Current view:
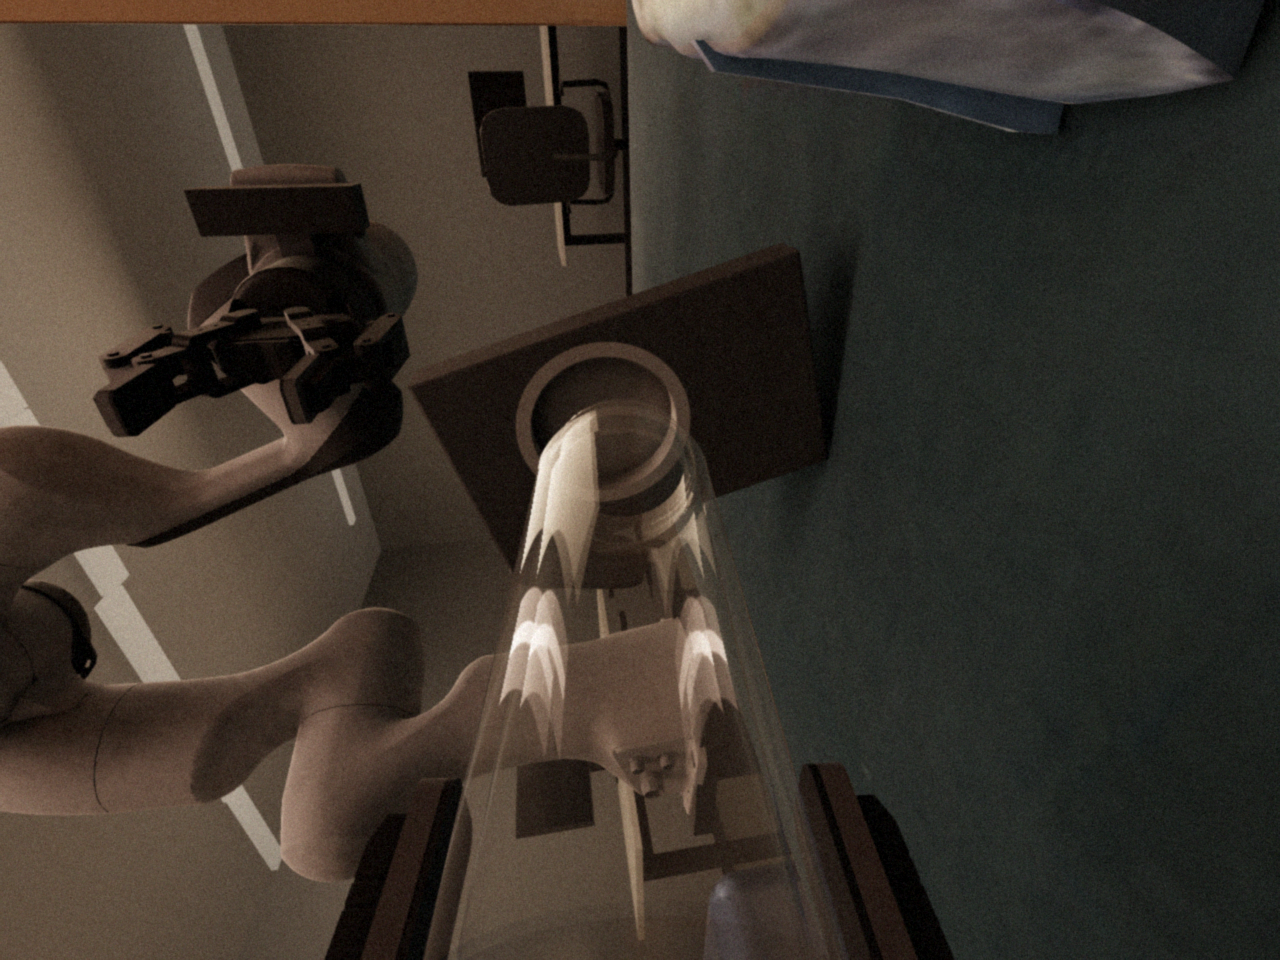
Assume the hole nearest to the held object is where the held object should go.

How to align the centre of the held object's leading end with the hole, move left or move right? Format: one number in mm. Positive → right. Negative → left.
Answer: -3.2

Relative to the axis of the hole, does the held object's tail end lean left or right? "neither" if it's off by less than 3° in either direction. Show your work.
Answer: Leading end at (622, 462)
50 mm back along its center line: (623, 530)
If it were straight, that would be at (641, 531)
The difference has a component of 16.3 px left
At about 2.88 px/mm, that's 16.3 / 2.88 = 5.7 mm
Its tail end leans asin(5.7 / 50) = 7° that way, so its leading end points right
Answer: Left

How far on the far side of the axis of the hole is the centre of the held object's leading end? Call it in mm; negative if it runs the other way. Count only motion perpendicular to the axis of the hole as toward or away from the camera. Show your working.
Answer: Leading end at (622, 462), hole at (604, 427)
Gap along the axis ≈ 5.3 mm
Pushed straight in, it lands at (620, 456)
Its miss has a component of 32.2 px farther from the camera
Scale that way ≈ 2.11 px/mm
Offset = 32.2 / 2.11 = 15.3 mm
Answer: 15.3

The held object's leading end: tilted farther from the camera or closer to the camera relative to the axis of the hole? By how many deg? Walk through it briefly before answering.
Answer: If it were straight, the held object would be seen about 30° from end-on
It's seen about 28° from end-on
Its tail end leans 30 - 28 = 2° closer to the camera, so its leading end points farther from the camera
Answer: Farther, 2°

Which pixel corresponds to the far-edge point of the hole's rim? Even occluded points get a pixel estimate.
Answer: (620, 487)

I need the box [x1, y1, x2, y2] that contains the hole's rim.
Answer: [530, 357, 676, 489]

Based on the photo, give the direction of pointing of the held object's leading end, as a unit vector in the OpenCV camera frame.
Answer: [-0.04, -0.49, 0.87]
